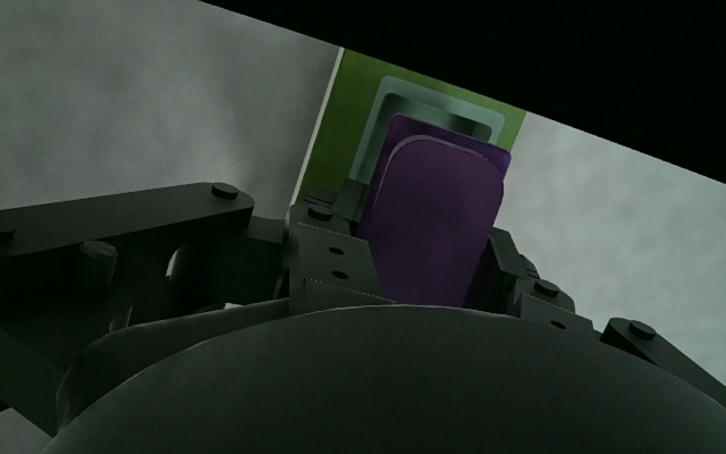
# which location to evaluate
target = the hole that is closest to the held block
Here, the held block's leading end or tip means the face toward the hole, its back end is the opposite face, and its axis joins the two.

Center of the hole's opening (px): (403, 210)
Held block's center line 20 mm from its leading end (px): (412, 253)
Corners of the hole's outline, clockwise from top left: (386, 90), (494, 127), (418, 317), (318, 287)
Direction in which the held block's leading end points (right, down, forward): [0.04, -0.18, 0.98]
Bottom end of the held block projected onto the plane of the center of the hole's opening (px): (401, 208)
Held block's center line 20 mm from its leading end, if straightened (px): (418, 264)
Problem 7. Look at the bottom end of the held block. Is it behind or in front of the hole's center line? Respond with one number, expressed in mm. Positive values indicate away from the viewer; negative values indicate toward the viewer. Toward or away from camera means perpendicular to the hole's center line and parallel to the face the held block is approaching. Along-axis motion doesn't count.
-0.6
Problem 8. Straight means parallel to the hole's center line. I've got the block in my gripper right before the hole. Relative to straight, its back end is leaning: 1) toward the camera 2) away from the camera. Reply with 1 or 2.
1
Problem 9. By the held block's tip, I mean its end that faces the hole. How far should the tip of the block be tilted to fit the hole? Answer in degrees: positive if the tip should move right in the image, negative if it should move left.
-2°
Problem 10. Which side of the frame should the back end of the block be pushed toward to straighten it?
Right
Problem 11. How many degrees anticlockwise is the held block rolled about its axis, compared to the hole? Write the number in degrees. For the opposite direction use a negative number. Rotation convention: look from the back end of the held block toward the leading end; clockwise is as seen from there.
0
